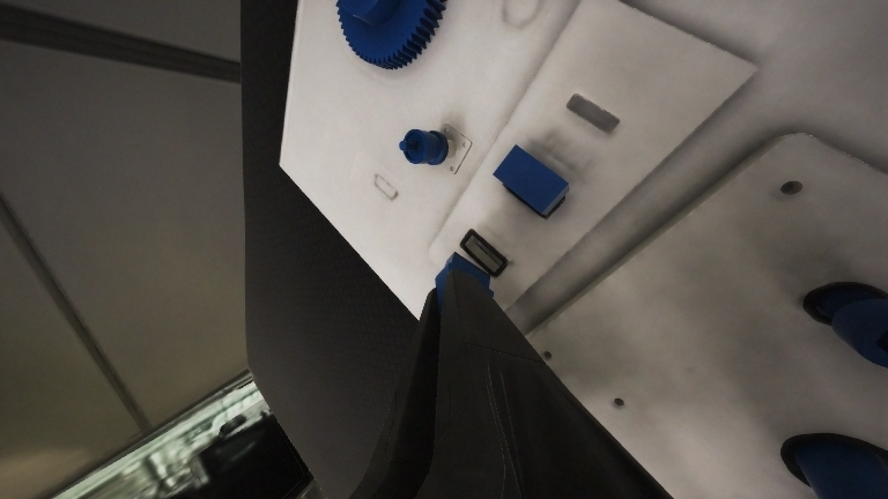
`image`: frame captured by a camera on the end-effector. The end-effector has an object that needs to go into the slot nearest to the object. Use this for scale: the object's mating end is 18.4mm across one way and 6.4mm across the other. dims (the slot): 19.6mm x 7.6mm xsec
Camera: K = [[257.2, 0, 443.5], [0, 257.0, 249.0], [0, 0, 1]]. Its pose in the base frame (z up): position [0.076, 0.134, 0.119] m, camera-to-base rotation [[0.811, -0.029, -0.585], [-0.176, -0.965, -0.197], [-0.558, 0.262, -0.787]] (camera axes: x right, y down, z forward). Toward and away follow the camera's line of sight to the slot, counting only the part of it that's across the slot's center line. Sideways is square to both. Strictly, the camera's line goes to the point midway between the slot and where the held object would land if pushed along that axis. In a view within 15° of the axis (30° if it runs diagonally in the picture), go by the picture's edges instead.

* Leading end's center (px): (468, 268)
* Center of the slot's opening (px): (482, 253)
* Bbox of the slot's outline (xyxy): [463, 234, 503, 273]
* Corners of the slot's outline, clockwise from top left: (471, 234), (503, 262), (493, 273), (463, 245)
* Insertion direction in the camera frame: [0.56, -0.26, 0.79]
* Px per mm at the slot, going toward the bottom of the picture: 2.2
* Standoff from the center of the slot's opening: 16 mm
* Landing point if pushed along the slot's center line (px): (484, 257)
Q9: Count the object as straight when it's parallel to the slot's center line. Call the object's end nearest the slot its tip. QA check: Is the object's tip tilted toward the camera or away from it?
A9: The tip is tilted 5° away from the camera.
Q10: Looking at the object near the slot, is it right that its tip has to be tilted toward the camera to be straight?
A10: Yes
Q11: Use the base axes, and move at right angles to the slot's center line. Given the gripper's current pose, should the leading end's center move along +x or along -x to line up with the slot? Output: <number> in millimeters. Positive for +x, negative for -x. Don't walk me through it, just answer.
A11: -1
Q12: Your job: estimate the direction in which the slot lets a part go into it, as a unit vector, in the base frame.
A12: [0.00, 0.00, -1.00]
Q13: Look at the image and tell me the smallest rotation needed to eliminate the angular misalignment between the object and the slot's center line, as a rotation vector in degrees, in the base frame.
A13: [-20, -16, 0]
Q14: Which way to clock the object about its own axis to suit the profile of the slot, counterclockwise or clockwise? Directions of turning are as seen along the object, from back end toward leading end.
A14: Counterclockwise
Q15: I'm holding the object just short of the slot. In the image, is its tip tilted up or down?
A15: Up
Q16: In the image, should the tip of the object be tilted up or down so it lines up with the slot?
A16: down
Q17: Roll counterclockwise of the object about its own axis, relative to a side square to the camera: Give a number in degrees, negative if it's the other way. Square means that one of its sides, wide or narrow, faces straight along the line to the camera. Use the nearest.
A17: -26
